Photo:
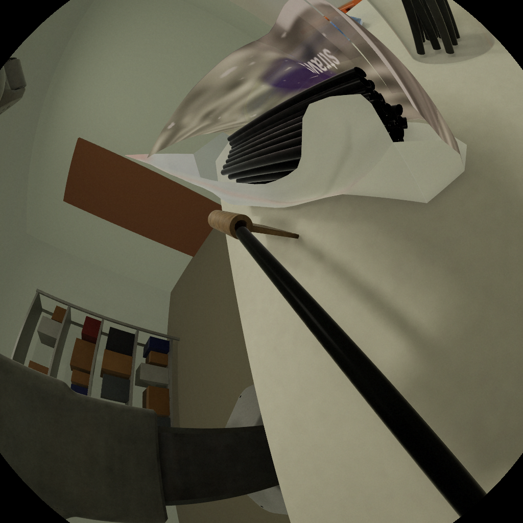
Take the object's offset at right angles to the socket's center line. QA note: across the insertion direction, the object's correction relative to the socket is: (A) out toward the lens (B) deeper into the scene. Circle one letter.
B

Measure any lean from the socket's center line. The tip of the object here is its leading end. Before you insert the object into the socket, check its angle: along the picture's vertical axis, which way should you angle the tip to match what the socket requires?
Down

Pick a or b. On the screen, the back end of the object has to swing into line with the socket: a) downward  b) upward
b

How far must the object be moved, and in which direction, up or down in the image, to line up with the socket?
3.3 mm up

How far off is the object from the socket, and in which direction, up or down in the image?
3.3 mm down

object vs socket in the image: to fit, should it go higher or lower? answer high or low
high
